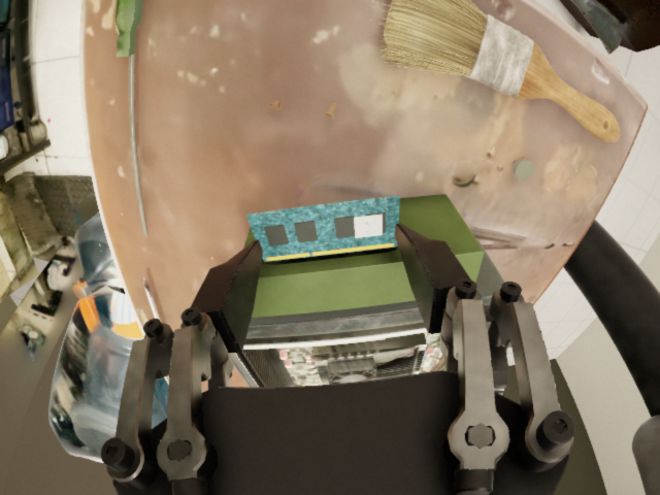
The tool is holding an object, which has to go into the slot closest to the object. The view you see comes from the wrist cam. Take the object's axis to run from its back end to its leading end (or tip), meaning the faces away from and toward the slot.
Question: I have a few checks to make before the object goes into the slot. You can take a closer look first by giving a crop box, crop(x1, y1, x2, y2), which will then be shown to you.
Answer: crop(200, 130, 440, 370)
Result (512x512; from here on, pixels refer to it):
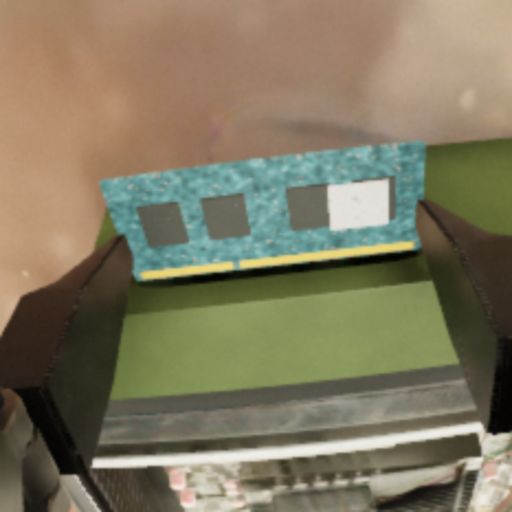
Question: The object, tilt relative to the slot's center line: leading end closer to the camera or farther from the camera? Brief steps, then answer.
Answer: If it were straight, the object would be seen about 50° from end-on
It's seen about 45° from end-on
Its back end leans 50 - 45 = 5° closer to the camera, so its leading end points farther from the camera
=> Farther
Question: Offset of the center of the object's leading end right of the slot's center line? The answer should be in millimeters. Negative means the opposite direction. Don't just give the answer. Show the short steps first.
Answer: Leading end at [276, 263], slot at [281, 268]
Gap along the axis ≈ 1.7 mm
Pushed straight in, it lands at [277, 269]
Its miss has a component of 3.5 px left
Scale that way ≈ 4.27 px/mm
Offset = 3.5 / 4.27 = 0.8 mm
=> -0.8
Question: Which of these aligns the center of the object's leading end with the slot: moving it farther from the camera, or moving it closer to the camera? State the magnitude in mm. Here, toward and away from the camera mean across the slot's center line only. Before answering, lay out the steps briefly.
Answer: Leading end at [276, 263], slot at [281, 268]
Gap along the axis ≈ 1.7 mm
Pushed straight in, it lands at [277, 269]
Its miss has a component of 0.7 px closer to the camera
Scale that way ≈ 2.77 px/mm
Offset = 0.7 / 2.77 = 0.3 mm
=> Farther, 0.3 mm
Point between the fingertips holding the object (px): [270, 222]
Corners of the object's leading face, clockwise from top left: [136, 278], [419, 245], [420, 249], [136, 281]
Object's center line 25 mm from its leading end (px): [262, 179]
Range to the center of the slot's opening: 14.9 cm
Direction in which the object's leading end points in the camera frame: [0.12, 0.71, 0.69]
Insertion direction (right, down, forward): [0.12, 0.77, 0.63]
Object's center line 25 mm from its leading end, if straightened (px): [262, 173]
